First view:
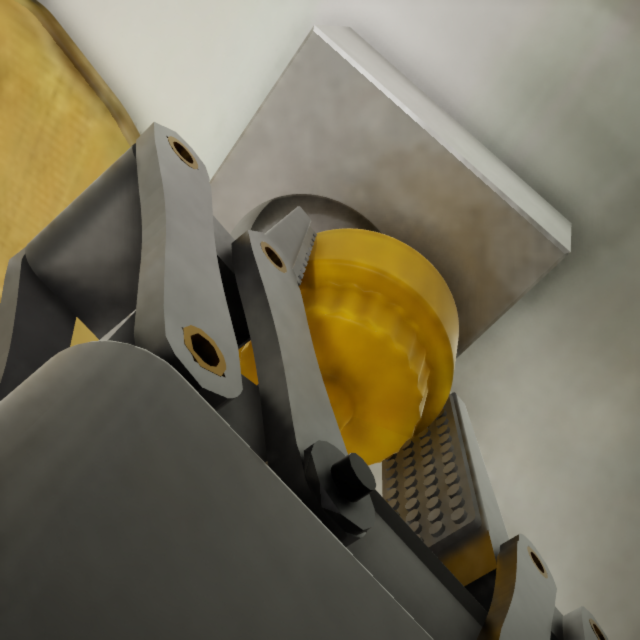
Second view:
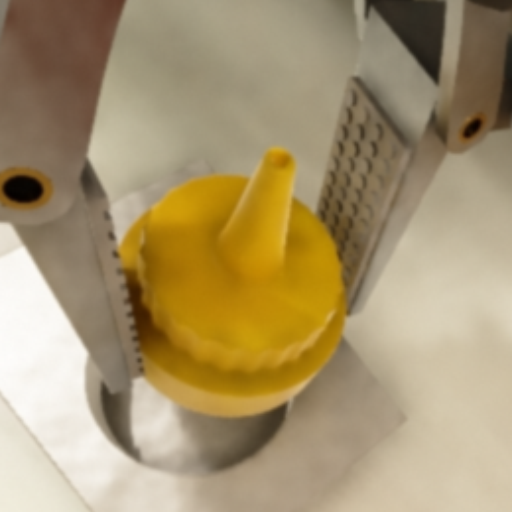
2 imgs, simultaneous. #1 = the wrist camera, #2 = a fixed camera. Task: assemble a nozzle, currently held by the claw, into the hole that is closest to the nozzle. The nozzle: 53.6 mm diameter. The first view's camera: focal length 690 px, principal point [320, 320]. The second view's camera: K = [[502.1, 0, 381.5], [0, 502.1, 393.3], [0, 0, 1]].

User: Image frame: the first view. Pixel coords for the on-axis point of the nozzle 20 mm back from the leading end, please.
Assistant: [339, 363]
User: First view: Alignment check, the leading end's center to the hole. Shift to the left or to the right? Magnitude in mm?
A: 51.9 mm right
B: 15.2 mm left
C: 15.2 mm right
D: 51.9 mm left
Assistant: B
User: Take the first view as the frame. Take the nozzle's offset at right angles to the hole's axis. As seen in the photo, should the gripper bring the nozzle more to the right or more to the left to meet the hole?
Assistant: It should bring it more to the left.
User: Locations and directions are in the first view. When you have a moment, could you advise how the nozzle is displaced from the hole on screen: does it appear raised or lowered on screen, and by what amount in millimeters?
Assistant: Lowered, 4.8 mm
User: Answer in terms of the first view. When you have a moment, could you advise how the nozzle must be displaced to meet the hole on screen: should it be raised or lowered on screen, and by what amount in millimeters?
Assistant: Raised, 4.8 mm
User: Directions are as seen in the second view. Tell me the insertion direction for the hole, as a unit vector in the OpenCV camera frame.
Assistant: [-0.27, 0.21, 0.94]
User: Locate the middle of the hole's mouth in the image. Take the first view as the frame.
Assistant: [308, 292]
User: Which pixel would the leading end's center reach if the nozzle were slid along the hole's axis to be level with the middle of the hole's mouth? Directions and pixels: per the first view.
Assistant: [361, 315]
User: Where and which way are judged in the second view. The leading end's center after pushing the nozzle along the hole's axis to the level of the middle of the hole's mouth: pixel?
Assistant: [229, 329]
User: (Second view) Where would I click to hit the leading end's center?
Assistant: [229, 321]
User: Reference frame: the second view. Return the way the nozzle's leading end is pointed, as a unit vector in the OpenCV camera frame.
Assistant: [-0.40, 0.27, 0.88]
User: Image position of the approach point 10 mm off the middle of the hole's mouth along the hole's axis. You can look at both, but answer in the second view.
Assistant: [192, 364]
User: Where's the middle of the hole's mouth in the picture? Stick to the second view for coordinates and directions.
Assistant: [195, 374]
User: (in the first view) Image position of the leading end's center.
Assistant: [355, 323]
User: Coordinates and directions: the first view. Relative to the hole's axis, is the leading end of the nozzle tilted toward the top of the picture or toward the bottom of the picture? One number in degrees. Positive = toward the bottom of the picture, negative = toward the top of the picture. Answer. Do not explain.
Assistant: -6
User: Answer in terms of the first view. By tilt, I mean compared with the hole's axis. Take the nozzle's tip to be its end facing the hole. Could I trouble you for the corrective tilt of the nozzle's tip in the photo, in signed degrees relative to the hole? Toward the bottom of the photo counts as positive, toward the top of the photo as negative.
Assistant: +6°
